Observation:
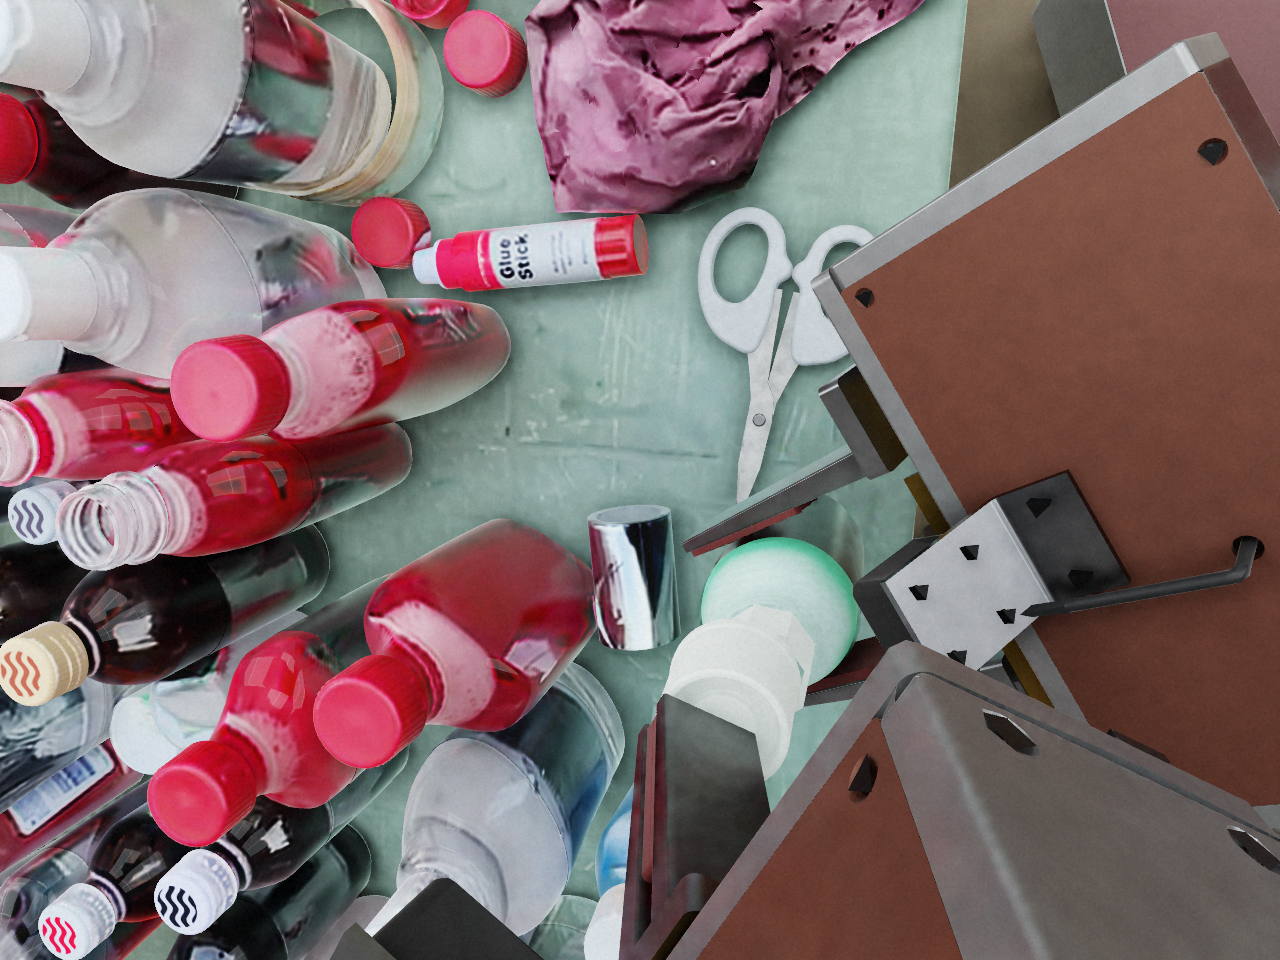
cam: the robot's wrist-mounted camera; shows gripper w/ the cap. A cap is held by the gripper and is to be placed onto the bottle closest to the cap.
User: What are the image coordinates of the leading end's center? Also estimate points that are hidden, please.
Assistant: (735, 676)

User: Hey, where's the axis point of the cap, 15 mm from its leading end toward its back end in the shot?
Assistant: (727, 706)

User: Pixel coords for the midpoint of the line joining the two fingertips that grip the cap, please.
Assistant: (697, 737)

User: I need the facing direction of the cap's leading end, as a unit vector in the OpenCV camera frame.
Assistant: [0.22, -0.26, 0.94]

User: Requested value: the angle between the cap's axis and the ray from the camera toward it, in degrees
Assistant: 28.0

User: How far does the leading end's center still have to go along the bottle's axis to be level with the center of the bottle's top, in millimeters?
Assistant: 3.5 mm

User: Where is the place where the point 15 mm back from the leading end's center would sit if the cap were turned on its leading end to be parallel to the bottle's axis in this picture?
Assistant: (725, 703)

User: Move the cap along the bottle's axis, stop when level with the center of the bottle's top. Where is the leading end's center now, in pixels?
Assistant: (737, 670)

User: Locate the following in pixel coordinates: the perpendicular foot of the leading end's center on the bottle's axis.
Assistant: (755, 683)

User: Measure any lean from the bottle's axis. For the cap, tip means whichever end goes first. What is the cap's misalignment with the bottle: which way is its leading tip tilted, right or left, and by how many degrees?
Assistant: Left, 2.6 degrees

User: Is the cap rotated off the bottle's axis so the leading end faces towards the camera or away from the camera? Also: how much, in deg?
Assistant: 2.8° towards

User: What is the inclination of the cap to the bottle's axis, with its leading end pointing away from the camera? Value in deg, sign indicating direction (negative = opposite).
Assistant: -2.8

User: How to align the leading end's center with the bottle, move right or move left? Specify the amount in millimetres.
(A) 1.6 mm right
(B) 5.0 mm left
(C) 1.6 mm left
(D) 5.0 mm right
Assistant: D

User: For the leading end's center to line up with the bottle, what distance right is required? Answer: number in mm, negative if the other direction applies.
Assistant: 5.0

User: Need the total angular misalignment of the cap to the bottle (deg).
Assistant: 3.9
